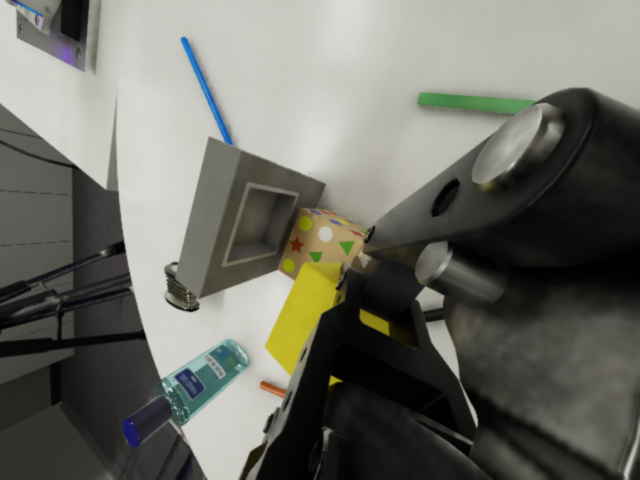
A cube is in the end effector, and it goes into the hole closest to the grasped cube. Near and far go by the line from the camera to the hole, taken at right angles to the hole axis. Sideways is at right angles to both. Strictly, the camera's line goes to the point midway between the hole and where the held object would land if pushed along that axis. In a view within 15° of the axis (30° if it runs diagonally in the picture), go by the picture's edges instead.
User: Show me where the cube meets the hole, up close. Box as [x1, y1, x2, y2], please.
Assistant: [130, 140, 410, 420]
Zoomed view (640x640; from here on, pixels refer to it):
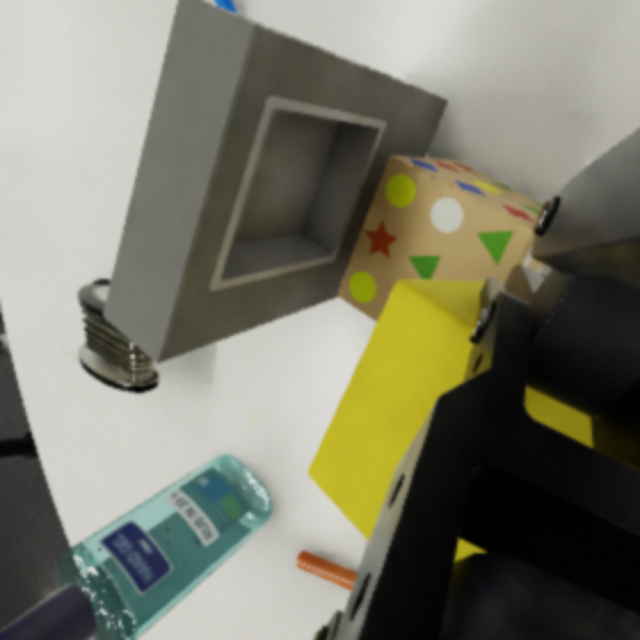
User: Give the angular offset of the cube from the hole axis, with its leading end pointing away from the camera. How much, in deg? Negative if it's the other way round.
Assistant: +10
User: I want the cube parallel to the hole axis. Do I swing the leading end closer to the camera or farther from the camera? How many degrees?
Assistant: Closer, 10 degrees
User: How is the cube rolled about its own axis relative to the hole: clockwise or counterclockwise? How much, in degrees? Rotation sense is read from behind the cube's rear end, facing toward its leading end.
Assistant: Clockwise, 7 degrees
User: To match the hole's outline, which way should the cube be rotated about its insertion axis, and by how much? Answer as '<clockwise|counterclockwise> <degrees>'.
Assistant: counterclockwise 7
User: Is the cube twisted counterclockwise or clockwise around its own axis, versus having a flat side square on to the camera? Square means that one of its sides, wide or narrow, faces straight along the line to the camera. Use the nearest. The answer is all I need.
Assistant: Counterclockwise
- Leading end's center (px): (411, 362)
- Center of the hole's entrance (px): (308, 196)
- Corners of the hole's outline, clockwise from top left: (273, 107), (380, 128), (332, 255), (219, 281)
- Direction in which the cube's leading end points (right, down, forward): [-0.76, -0.43, 0.49]
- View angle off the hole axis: 56 degrees
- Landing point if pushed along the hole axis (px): (258, 258)
